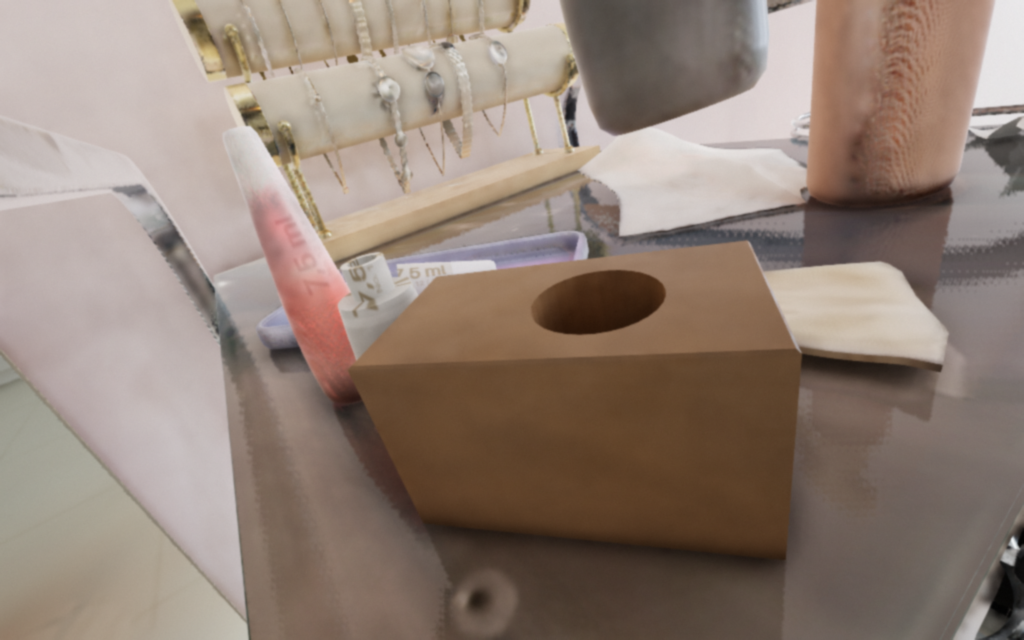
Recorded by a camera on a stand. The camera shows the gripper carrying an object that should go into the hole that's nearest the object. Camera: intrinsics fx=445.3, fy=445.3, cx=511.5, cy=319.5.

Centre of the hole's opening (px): (595, 298)
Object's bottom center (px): (679, 112)
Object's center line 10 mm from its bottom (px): (663, 30)
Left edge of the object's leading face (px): (602, 139)
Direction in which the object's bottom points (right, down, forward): [0.33, 0.87, 0.35]
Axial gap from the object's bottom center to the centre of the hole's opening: 28 mm
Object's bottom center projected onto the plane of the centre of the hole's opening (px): (689, 297)
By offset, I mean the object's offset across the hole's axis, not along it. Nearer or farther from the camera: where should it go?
farther
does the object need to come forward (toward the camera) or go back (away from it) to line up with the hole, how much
back, 4 mm
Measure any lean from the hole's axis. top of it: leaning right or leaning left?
left
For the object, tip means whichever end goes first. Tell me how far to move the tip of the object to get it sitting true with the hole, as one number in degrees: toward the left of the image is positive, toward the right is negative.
7°
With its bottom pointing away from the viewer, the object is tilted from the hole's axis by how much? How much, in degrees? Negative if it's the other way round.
-4
